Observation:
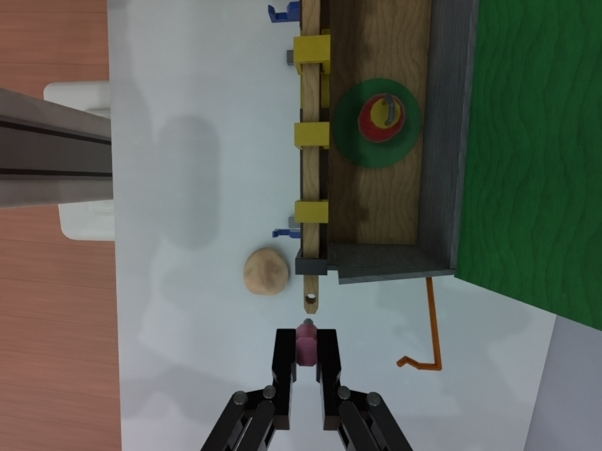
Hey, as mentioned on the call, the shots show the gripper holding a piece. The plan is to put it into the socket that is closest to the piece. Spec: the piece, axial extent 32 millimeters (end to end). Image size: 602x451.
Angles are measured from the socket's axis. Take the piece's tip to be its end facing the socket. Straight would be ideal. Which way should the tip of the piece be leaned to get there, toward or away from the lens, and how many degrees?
Toward the lens, 5°

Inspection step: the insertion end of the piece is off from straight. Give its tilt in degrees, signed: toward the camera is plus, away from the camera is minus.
-5°

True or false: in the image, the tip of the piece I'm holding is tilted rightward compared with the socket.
False

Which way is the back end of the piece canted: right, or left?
It's canted right.

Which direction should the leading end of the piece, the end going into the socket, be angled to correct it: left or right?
right
